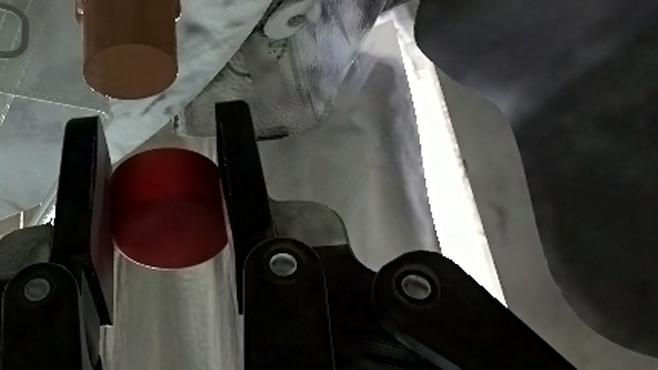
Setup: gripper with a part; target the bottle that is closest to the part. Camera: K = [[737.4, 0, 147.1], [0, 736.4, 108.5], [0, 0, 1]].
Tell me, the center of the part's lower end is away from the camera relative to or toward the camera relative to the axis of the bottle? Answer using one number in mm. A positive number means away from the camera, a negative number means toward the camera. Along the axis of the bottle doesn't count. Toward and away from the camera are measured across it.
-2.5
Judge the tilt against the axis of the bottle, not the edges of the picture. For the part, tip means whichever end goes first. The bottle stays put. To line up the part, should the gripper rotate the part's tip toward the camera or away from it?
Rotate the tip 11.8° toward the camera.
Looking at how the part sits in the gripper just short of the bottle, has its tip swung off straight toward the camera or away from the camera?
Its tip has swung 11.8° away from the camera.
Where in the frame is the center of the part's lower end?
[166, 187]
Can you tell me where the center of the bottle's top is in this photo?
[130, 73]
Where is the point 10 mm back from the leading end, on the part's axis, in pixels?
[168, 227]
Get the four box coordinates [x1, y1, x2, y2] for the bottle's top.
[82, 43, 178, 100]
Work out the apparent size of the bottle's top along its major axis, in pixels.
96
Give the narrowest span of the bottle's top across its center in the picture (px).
56
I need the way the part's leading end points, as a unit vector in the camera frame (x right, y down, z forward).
[-0.01, -0.71, 0.70]
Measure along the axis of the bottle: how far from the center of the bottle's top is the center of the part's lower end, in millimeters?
31.3 mm
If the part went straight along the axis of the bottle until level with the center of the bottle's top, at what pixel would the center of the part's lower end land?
[160, 66]
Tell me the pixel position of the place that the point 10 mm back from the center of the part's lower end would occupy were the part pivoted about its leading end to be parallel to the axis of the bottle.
[169, 232]
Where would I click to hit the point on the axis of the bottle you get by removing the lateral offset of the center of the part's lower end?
[133, 194]
